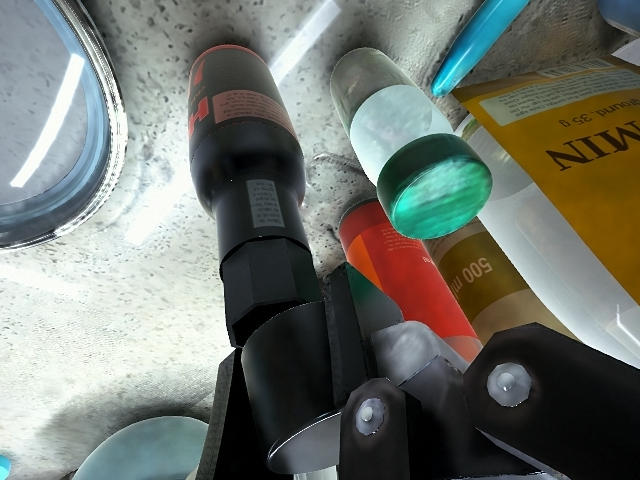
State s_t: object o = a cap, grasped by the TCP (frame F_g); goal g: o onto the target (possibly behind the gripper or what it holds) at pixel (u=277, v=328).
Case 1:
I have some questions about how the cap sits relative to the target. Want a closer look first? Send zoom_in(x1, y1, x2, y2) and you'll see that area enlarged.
zoom_in(110, 160, 430, 480)
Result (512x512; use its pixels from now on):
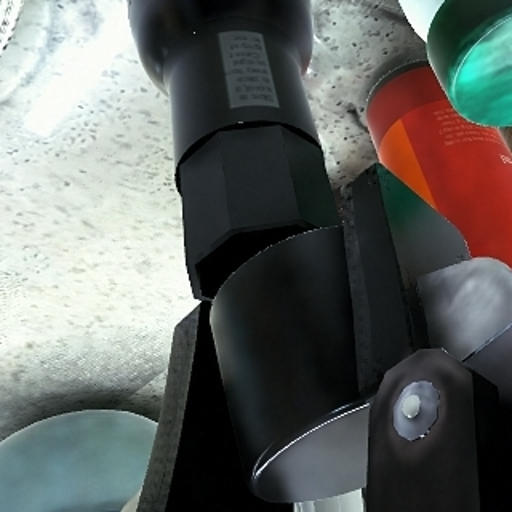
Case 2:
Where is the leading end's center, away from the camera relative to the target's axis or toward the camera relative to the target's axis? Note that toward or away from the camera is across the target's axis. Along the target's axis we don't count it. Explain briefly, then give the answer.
Leading end at (313, 293), target at (267, 269)
Gap along the axis ≈ 8.7 mm
Pushed straight on, it lands at (304, 248)
Its miss has a component of 12.7 px toward the camera
Scale that way ≈ 3.12 px/mm
Offset = 12.7 / 3.12 = 4.1 mm
Answer: toward
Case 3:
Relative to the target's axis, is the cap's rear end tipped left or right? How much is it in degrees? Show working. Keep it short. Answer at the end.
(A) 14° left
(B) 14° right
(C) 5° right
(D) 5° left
Leading end at (313, 293)
20 mm back along its center line: (352, 414)
If it were straight, that would be at (340, 419)
The difference has a component of 12.8 px right
At about 7.15 px/mm, that's 12.8 / 7.15 = 1.8 mm
Its rear end leans asin(1.8 / 20) = 5° that way, so its leading end points left
Answer: C
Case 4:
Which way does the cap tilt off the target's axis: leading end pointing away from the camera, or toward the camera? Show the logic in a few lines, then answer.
Leading end at (313, 293)
20 mm back along its center line: (352, 414)
If it were straight, that would be at (340, 419)
The difference has a component of 1.5 px toward the camera
At about 2.47 px/mm, that's 1.5 / 2.47 = 0.6 mm
Its rear end leans asin(0.6 / 20) = 2° that way, so its leading end points away from the camera
Answer: away
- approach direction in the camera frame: [-0.21, -0.70, 0.68]
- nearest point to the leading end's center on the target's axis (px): (275, 314)
